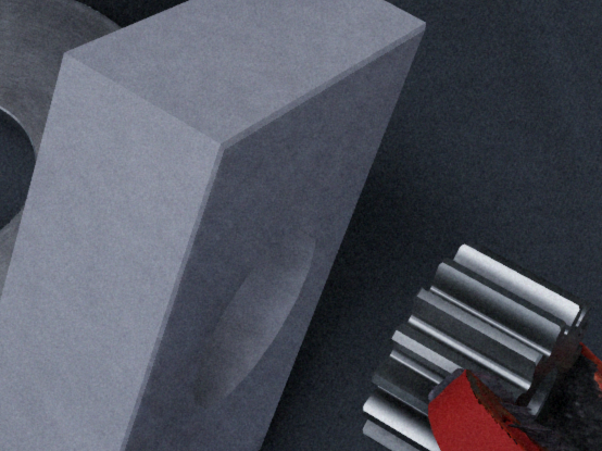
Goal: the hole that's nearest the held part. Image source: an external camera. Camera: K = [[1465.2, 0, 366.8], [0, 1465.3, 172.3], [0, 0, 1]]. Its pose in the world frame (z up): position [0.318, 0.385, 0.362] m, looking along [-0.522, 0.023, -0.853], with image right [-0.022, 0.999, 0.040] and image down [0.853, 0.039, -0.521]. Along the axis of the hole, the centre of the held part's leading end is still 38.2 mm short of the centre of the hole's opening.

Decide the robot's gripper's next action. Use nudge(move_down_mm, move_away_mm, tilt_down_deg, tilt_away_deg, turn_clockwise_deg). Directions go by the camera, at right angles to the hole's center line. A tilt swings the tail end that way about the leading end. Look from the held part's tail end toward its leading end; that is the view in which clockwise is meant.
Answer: nudge(13.4, 28.7, 1, 5, 0)

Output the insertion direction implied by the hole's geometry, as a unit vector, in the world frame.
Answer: [-0.52, -0.85, 0.00]

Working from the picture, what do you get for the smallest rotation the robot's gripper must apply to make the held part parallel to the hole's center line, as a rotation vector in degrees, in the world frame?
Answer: [-4, 3, 1]

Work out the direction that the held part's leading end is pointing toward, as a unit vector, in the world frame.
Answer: [-0.53, -0.84, -0.08]

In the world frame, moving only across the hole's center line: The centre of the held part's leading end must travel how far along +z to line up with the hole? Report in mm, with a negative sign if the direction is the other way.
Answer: -31.6

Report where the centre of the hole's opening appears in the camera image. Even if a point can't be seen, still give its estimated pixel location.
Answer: (256, 317)

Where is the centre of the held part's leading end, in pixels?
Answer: (422, 339)

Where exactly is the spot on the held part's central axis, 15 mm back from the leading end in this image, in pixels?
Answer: (489, 378)

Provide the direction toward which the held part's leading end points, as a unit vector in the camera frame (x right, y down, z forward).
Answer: [-0.83, -0.44, 0.33]

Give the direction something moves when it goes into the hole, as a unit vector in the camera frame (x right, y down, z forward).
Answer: [-0.84, -0.48, 0.25]

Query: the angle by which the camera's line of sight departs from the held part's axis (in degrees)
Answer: 76

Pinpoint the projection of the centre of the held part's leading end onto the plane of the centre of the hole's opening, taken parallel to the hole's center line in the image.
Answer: (257, 240)

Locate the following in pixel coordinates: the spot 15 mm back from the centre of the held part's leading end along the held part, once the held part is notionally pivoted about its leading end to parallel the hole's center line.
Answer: (490, 380)

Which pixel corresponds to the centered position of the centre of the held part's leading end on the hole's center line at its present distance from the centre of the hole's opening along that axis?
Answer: (407, 409)

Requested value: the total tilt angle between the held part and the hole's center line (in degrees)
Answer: 5
